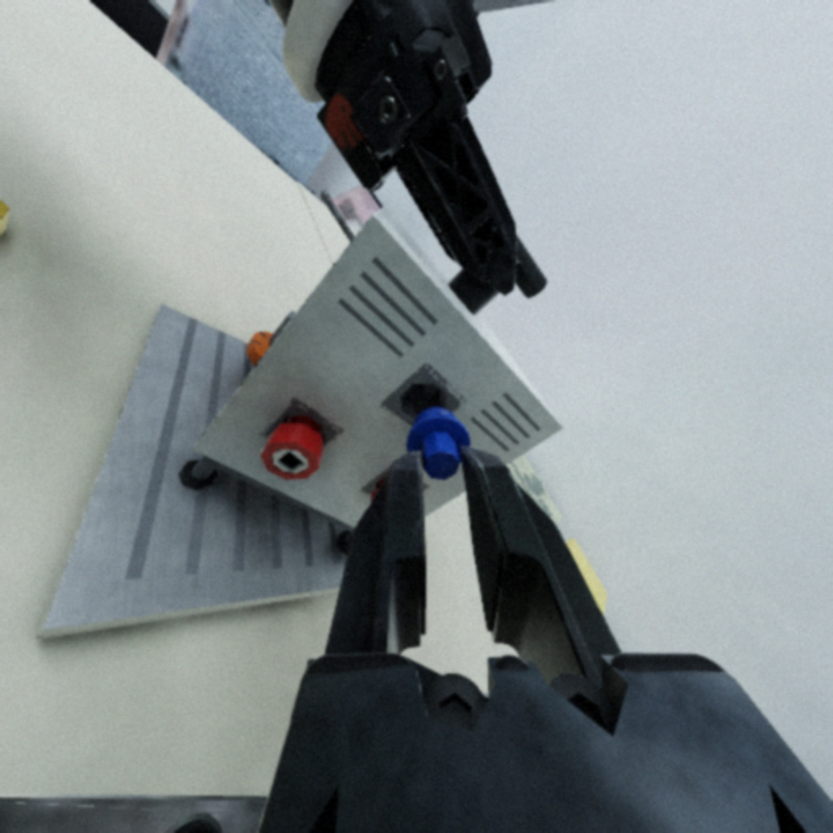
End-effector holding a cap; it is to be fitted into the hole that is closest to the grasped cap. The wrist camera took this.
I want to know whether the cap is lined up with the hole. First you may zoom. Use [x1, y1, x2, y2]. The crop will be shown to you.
[340, 360, 510, 530]
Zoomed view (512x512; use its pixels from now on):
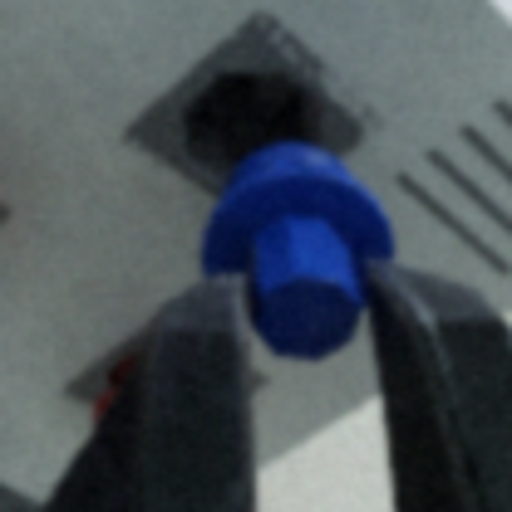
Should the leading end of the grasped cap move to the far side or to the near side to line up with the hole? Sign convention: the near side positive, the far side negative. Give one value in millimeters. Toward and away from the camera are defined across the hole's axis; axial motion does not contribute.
+2.6
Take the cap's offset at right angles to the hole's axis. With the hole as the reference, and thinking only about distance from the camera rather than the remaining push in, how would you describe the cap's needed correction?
Closer to the camera
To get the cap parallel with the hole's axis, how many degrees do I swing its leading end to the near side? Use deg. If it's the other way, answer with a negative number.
+10
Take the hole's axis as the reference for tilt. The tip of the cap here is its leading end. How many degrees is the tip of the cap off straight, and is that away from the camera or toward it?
10°, away from the camera
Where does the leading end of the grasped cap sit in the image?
[287, 196]
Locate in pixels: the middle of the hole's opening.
[249, 131]
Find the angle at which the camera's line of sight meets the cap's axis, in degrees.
29°
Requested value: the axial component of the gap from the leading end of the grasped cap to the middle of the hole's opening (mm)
13.4 mm
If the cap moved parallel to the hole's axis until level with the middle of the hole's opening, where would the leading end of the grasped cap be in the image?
[277, 141]
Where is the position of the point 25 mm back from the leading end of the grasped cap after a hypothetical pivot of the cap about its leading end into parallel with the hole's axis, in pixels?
[312, 332]
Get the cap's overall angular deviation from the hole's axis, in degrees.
10°
